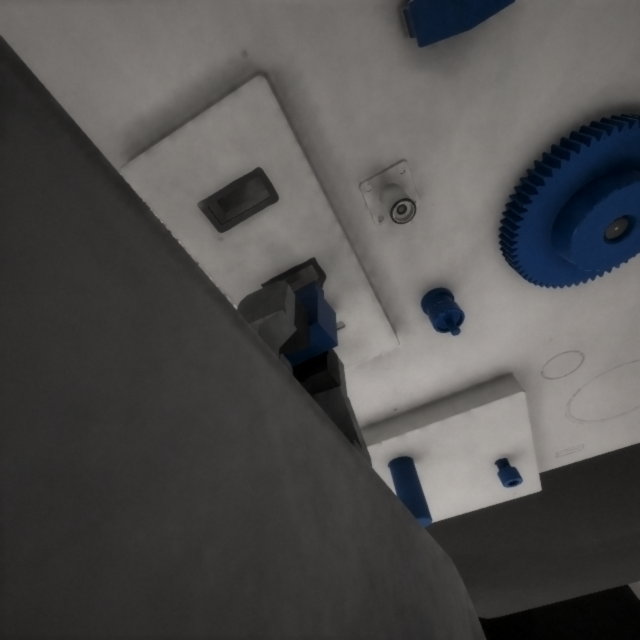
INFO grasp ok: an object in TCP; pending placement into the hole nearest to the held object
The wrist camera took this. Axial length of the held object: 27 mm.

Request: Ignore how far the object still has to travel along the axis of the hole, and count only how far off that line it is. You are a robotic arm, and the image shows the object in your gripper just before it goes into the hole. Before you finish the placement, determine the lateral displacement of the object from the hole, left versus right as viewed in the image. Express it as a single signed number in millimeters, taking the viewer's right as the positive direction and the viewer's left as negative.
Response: +2 mm

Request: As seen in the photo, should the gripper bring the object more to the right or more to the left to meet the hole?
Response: It should bring it more to the left.

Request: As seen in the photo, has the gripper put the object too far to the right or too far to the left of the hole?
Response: It has put it too far to the right.

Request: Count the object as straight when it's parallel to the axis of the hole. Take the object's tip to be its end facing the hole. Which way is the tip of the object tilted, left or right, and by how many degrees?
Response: Right, 5 degrees

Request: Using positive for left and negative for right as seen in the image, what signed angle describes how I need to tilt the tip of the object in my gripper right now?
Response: 5°

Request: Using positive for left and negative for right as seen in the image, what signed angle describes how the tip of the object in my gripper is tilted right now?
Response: -5°

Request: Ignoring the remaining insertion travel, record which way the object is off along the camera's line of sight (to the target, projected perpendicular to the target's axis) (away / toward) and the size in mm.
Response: Away, 3 mm

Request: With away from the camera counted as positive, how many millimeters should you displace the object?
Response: -3 mm

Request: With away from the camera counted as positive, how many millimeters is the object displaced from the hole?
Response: 3 mm
